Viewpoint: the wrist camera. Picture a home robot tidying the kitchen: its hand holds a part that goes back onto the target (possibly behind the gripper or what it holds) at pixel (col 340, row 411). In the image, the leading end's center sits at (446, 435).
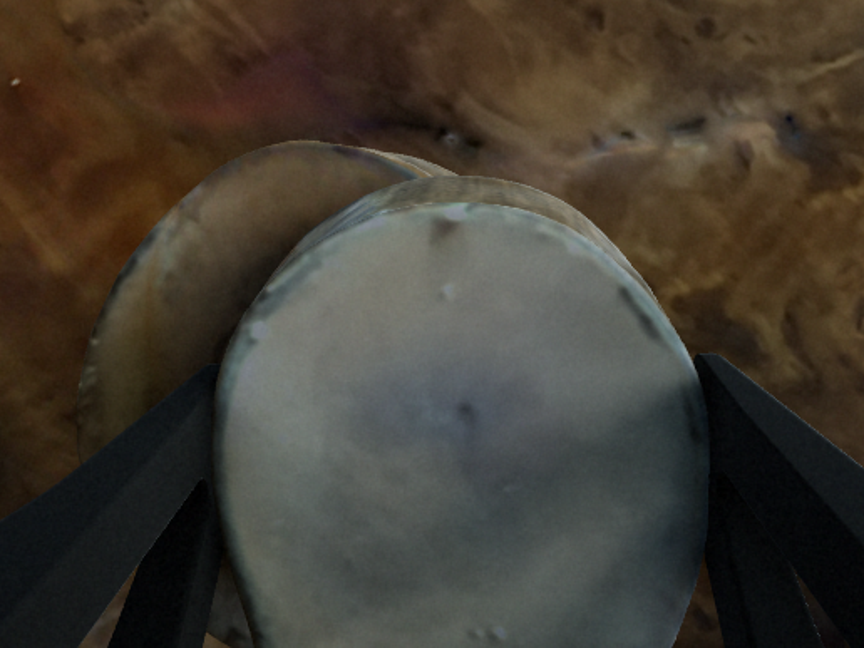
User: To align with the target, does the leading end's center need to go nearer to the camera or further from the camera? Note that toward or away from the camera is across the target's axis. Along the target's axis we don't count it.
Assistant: Nearer
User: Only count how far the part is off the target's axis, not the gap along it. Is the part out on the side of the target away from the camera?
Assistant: Yes
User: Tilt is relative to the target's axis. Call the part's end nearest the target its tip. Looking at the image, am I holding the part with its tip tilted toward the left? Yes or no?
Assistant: No
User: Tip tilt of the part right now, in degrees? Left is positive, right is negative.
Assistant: -5°
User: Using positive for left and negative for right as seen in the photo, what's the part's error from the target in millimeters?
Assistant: -16 mm
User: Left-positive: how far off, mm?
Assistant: -16 mm
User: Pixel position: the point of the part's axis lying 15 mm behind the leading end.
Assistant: (442, 477)
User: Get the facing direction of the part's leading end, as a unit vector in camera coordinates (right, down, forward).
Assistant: [0.03, -0.04, 1.00]
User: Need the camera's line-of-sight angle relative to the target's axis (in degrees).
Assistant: 17°
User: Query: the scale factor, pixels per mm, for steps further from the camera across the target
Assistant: 6.7
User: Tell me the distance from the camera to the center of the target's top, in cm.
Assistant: 13.2 cm
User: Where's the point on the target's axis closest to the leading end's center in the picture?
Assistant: (339, 420)
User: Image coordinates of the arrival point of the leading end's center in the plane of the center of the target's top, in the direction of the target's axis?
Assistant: (444, 426)
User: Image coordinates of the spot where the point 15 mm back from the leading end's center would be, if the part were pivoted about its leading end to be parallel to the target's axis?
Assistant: (453, 474)
